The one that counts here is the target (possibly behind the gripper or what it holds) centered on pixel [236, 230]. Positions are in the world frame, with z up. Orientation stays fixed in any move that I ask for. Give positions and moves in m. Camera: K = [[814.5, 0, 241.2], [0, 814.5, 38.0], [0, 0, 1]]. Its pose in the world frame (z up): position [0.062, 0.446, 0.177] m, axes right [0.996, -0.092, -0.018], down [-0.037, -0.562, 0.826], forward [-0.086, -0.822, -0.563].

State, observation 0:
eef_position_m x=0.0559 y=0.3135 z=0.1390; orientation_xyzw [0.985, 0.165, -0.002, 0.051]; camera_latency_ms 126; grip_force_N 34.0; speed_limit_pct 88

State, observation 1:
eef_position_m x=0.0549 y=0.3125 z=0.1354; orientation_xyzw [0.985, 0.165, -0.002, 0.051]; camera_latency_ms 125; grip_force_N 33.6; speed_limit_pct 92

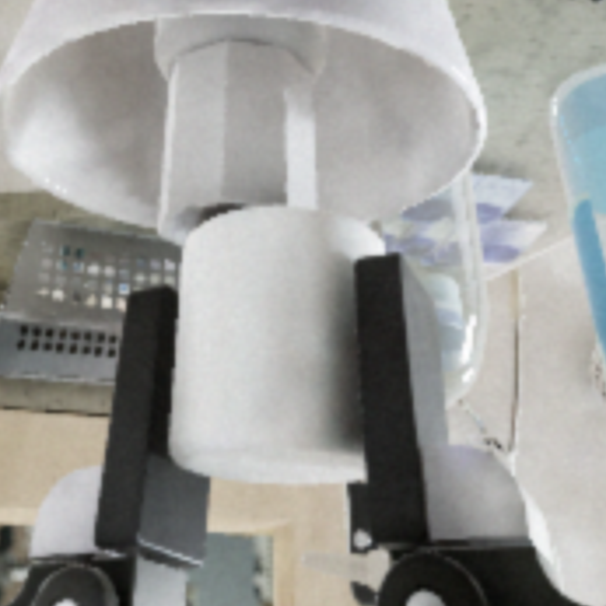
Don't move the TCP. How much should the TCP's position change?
x=0.0000 y=0.0000 z=0.0000
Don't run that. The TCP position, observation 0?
x=0.0559 y=0.3135 z=0.1390
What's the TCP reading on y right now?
0.3125 m
